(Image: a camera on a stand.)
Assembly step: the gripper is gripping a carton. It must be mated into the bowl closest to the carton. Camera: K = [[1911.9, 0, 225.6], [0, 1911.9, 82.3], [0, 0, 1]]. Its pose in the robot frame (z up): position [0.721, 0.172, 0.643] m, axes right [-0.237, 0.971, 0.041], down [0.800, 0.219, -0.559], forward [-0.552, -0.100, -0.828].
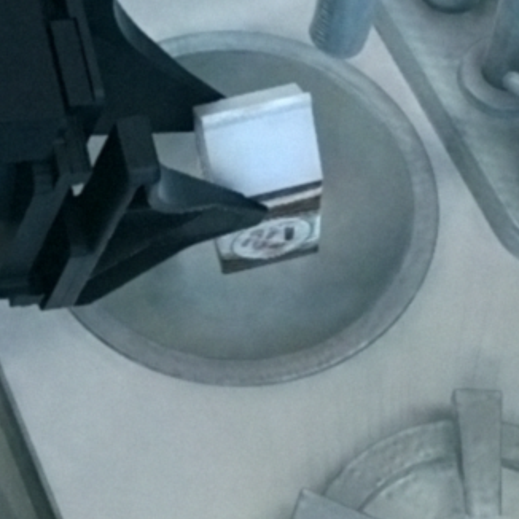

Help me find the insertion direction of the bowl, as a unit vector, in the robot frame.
[0.00, 0.00, -1.00]
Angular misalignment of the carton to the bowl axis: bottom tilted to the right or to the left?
right
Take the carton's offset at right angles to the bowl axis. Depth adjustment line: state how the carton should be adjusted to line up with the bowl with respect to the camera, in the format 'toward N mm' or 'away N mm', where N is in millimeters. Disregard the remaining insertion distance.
away 15.8 mm
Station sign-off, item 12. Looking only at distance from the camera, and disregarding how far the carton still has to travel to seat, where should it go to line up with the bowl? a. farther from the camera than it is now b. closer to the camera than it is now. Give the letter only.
a
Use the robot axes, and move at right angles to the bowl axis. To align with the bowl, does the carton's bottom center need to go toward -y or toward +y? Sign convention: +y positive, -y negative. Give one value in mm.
-12.2
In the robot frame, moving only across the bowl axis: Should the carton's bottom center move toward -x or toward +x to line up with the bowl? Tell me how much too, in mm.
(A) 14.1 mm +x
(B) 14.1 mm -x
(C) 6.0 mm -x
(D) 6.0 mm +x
B
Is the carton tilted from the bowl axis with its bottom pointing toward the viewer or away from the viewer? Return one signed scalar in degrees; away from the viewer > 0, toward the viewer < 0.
9.0
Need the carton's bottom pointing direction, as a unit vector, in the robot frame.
[-0.16, 0.03, -0.99]
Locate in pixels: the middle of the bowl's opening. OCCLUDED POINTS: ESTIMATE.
(235, 195)
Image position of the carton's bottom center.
(258, 218)
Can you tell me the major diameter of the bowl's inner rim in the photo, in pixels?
358 px
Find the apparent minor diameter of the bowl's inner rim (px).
308 px
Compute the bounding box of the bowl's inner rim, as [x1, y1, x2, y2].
[56, 49, 413, 356]
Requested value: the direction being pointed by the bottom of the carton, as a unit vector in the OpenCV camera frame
[0.03, 0.43, 0.90]
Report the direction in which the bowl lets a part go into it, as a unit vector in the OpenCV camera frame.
[-0.04, 0.56, 0.83]
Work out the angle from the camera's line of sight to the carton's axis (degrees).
21.3°
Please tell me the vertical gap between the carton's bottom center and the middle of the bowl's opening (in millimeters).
11.5 mm
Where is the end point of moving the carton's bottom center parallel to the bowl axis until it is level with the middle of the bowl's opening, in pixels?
(257, 233)
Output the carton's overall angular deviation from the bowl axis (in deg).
9.4°
